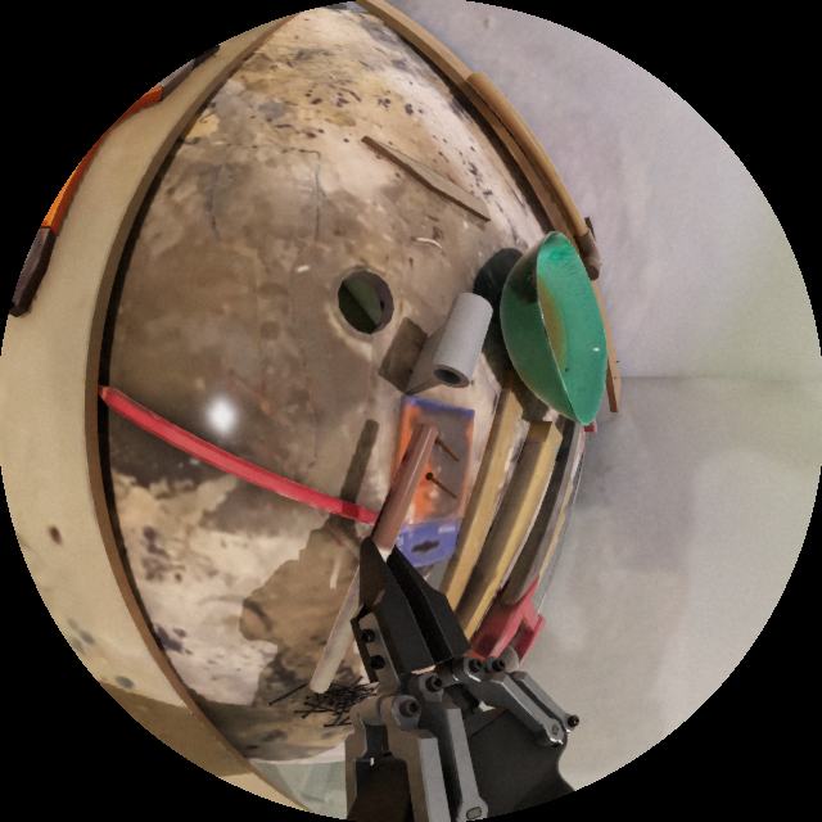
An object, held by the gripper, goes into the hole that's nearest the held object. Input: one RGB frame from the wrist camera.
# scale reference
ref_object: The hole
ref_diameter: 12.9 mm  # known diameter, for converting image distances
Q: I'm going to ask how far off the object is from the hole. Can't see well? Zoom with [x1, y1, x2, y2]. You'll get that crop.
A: [350, 340, 530, 520]
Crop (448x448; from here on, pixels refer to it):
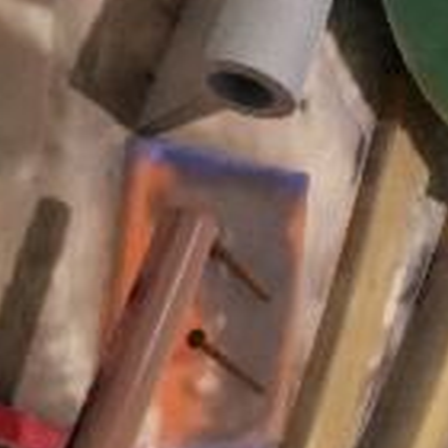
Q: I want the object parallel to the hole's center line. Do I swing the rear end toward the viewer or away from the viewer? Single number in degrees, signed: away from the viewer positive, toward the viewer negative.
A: -6
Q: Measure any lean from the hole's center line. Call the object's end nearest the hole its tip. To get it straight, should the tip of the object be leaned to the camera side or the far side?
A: Lean it 6° to the far side.
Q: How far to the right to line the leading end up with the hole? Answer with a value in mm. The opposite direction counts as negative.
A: 0
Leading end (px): [192, 212]
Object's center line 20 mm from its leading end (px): [150, 321]
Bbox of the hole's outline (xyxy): [207, 71, 274, 108]
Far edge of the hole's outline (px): [236, 103]
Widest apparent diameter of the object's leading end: 56 px
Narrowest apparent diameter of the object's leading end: 7 px
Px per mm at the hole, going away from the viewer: 2.2
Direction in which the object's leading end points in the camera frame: [0.37, -0.92, 0.16]
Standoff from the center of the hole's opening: 25 mm
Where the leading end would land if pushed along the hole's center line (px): [239, 89]
